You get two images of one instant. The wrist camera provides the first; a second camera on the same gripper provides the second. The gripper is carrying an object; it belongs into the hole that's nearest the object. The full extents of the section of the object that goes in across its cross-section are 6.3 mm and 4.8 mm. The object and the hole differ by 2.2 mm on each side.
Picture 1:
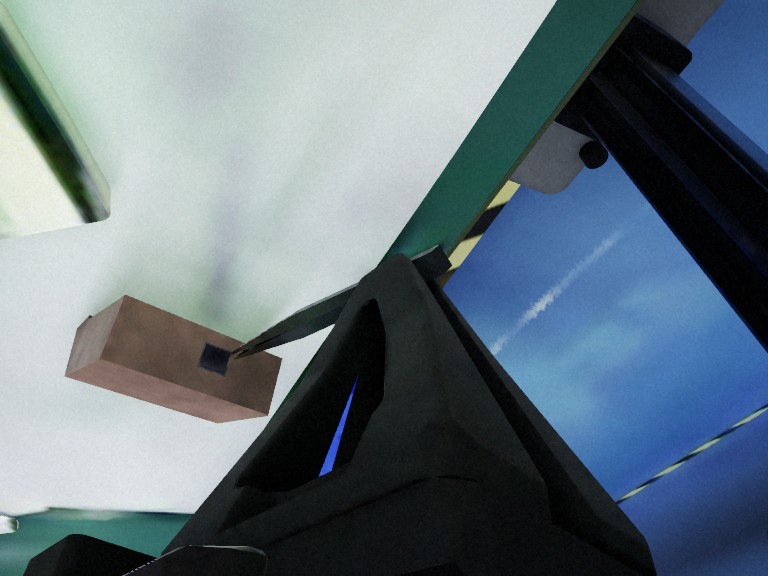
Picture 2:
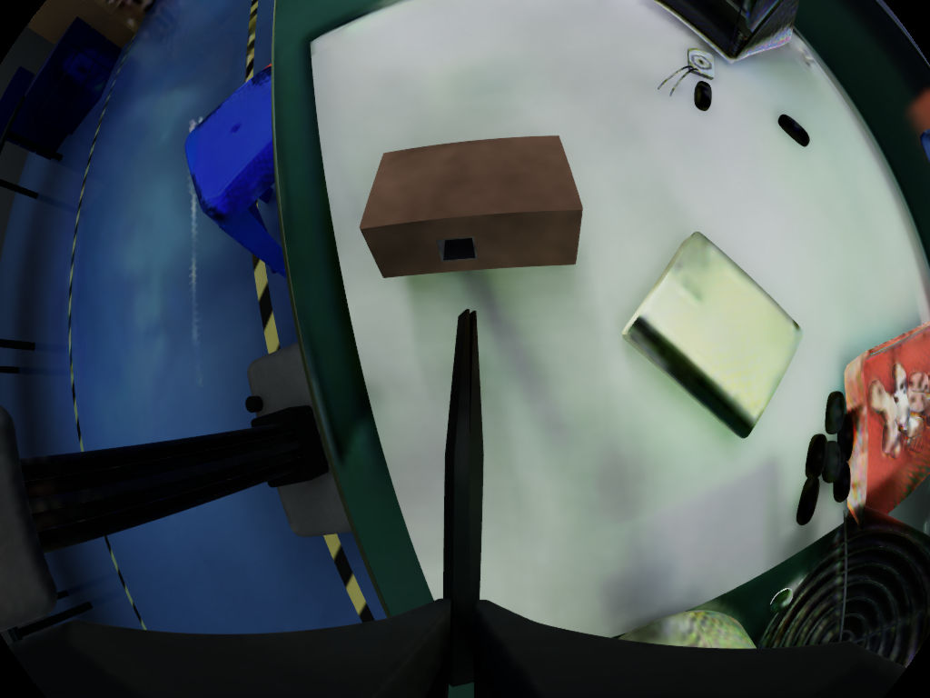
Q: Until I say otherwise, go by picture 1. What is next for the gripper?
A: Swing the object's tail end 3.7 degrees down in the image and 3.6 degrees toward the camera, pivoting on its leading end. Twist it 37.1 degrees counterclockwise, as seen from its tail end. Shift the object 5.2 mm away from the camera. Then slide it straight in.
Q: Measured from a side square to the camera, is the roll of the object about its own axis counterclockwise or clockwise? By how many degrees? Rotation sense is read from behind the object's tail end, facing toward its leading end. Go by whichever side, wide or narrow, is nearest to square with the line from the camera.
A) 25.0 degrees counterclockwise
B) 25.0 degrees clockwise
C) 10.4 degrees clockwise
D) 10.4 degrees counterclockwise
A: D
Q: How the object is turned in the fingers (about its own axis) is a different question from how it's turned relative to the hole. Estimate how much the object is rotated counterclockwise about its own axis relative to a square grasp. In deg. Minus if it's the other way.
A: -29.5
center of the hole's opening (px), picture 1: (215, 359)
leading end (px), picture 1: (238, 352)
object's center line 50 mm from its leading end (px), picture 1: (329, 310)
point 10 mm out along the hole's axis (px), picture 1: (227, 355)
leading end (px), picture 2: (467, 313)
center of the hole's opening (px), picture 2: (457, 249)
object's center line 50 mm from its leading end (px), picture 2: (463, 511)
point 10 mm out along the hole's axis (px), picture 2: (456, 273)
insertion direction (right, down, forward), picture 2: [0.02, -0.87, 0.49]
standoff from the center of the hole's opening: 27.2 mm
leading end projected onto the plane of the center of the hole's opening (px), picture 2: (468, 241)
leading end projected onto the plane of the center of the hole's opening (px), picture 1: (203, 363)
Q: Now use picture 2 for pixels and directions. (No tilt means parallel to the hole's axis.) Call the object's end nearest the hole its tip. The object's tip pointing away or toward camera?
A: toward
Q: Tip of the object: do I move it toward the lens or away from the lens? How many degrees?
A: Away from the lens, 5.2°
